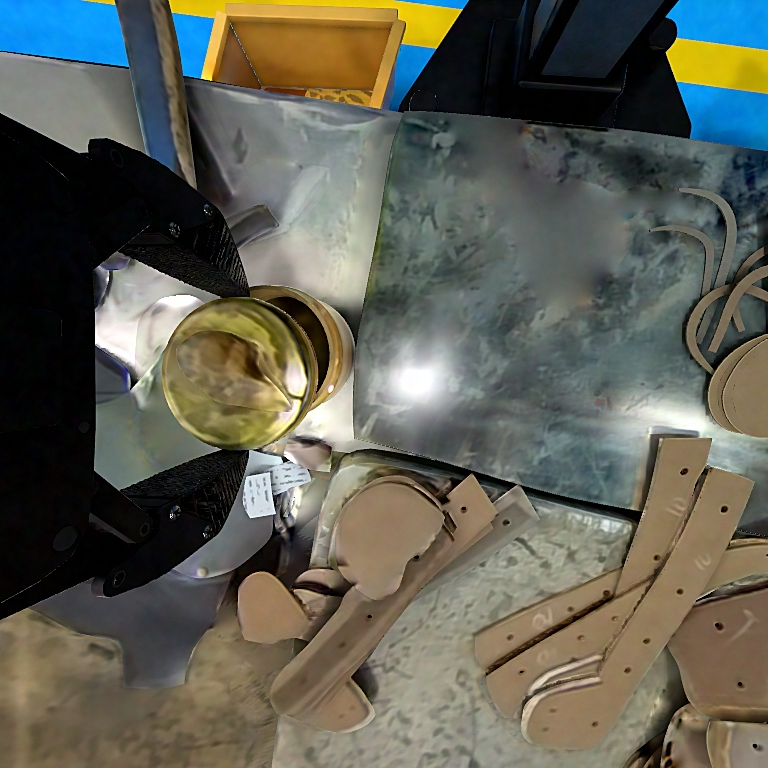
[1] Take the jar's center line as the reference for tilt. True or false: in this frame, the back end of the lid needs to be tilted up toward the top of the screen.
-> False
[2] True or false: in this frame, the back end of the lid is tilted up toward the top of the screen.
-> True
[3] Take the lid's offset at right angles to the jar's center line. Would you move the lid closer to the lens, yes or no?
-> Yes
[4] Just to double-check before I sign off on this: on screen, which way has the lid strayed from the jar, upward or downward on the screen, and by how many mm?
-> Downward, 10.0 mm
